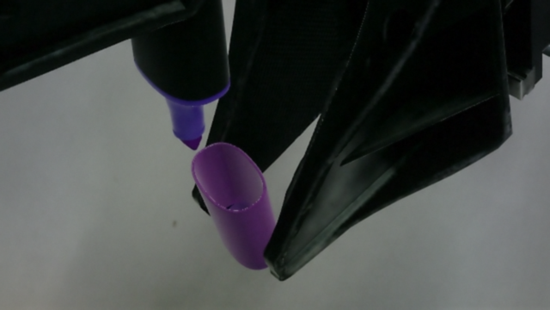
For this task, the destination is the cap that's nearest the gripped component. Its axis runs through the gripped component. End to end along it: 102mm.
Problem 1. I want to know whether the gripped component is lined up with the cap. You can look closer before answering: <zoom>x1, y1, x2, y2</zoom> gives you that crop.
<zoom>120, 0, 370, 250</zoom>
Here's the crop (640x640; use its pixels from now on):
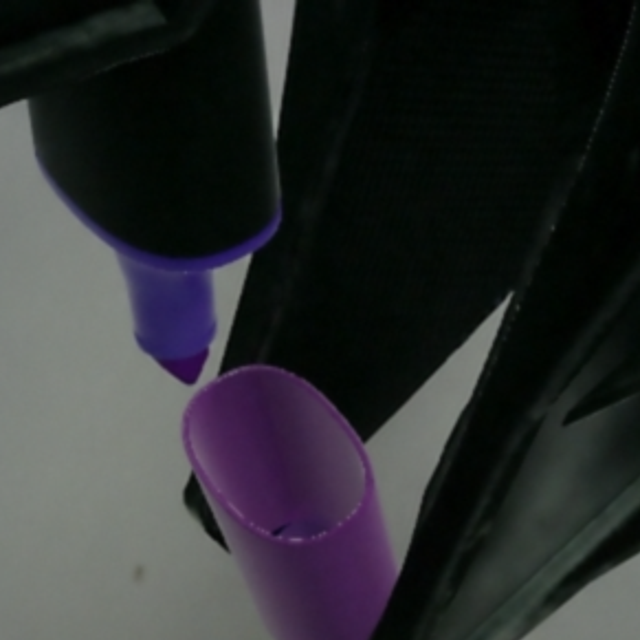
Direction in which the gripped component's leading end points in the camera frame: [0.02, 0.69, 0.72]
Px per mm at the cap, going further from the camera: 7.2
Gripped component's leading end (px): x=181, y=380
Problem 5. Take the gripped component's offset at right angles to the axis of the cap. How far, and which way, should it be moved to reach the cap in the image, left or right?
6 mm right
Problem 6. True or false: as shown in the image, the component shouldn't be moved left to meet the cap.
True
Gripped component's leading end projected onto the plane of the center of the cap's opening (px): x=230, y=501
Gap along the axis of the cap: 20 mm
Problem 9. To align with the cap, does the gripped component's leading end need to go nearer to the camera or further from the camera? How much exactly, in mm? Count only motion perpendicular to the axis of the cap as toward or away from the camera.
Further, 4 mm
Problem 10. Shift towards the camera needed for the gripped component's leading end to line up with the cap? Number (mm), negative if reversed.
-4
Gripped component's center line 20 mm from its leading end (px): x=161, y=226
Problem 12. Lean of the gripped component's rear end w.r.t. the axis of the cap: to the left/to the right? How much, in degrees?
Right, 10 deg
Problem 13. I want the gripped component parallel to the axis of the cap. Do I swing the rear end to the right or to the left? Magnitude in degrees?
Left, 10 deg
